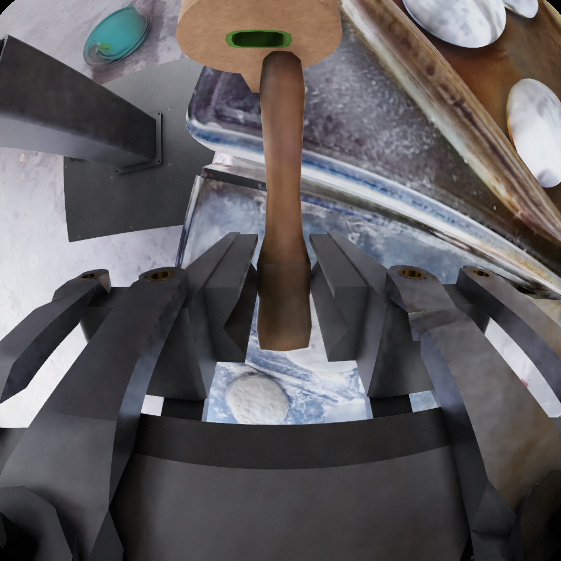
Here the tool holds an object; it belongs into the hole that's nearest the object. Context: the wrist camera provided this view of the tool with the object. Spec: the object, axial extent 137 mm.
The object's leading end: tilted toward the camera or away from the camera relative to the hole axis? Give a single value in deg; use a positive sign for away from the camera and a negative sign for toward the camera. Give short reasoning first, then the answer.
If it were straight, the object would be seen about 56° from end-on
It's seen about 51° from end-on
Its tail end leans 56 - 51 = 5° toward the camera, so its leading end points away from the camera
Answer: 5

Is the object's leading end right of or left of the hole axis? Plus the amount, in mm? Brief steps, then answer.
Leading end at (281, 52), hole at (258, 39)
Gap along the axis ≈ 9.5 mm
Pushed straight in, it lands at (281, 37)
Its miss has a component of 22.7 px right
Scale that way ≈ 2.14 px/mm
Offset = 22.7 / 2.14 = 10.6 mm
Answer: Right, 10.6 mm
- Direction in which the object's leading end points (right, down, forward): [-0.01, -0.99, -0.17]
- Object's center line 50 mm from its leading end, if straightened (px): (283, 148)
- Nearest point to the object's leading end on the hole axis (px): (258, 53)
